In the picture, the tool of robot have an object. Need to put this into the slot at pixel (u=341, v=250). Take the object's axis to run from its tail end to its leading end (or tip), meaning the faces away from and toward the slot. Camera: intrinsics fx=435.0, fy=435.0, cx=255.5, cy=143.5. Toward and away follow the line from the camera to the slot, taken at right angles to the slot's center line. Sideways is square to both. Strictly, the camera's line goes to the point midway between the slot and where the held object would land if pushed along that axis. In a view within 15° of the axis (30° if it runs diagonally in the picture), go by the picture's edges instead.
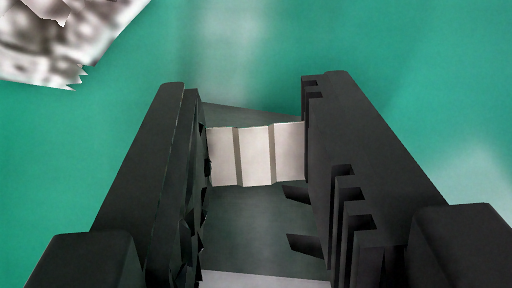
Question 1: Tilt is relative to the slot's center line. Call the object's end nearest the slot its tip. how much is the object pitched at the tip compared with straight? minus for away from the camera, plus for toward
+10°

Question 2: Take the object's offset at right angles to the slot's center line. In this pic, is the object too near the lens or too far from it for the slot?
Too far

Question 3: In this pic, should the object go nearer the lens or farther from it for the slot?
Nearer

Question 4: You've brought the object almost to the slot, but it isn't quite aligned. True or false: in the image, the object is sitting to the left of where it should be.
True

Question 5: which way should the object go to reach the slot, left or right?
right

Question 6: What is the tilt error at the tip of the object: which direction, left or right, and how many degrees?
Right, 19°
